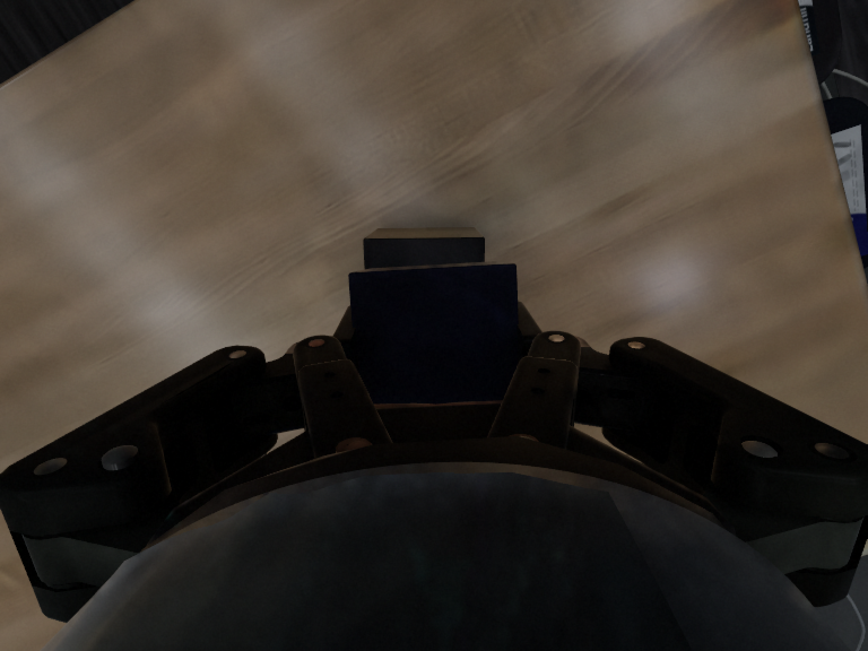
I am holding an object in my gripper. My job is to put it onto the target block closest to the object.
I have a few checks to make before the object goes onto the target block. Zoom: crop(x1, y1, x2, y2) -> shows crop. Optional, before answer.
crop(300, 190, 570, 460)
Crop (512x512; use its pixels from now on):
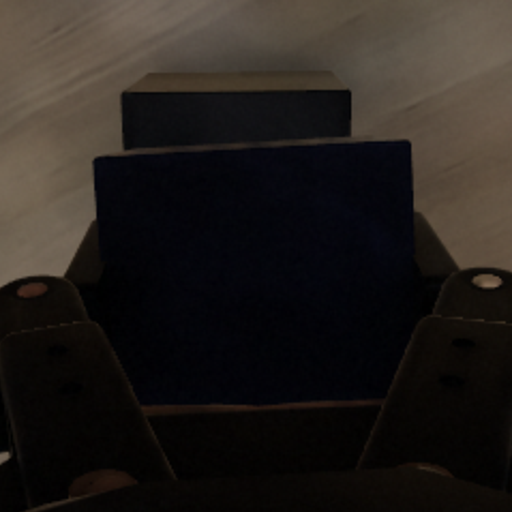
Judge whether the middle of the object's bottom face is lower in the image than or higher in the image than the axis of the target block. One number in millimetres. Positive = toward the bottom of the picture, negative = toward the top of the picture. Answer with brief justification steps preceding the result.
Leading end at x=258, y=258, target block at x=237, y=204
Gap along the axis ≈ 74.6 mm
Pushed straight on, it lands at x=260, y=186
Its miss has a component of 17.3 px toward the top of the picture
Scale that way ≈ 3.35 px/mm
Offset = 17.3 / 3.35 = 5.2 mm
Answer: -5.2
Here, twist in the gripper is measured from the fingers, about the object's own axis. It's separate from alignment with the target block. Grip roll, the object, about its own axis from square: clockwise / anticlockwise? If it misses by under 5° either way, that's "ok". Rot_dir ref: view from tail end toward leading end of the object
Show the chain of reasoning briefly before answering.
Across its leading end, its midline runs from x=142, y=265 to x=375, y=252
Square in the fingers, that would run from x=142, y=261 to x=375, y=256
So it's rolled about 2° anticlockwise
Answer: ok
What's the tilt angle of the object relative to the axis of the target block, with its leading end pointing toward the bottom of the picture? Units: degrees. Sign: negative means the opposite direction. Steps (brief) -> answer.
Leading end at x=258, y=258
50 mm back along its center line: x=259, y=306
If it were straight, that would be at x=257, y=346
The difference has a component of 38.8 px toward the top of the picture
At about 5.92 px/mm, that's 38.8 / 5.92 = 6.6 mm
Its tail end leans asin(6.6 / 50) = 8° that way, so its leading end points toward the bottom of the picture
Answer: 8
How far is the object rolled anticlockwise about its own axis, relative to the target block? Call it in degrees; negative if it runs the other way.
3
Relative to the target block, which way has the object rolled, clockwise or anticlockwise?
Anticlockwise
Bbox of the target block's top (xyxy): [118, 89, 352, 311]
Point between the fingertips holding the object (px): x=258, y=258
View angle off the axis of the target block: 13°
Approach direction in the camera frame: [0.01, -0.28, 0.96]
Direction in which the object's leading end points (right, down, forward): [0.00, -0.15, 0.99]
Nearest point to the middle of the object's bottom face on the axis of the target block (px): x=227, y=281
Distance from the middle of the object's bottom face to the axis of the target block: 8.4 mm
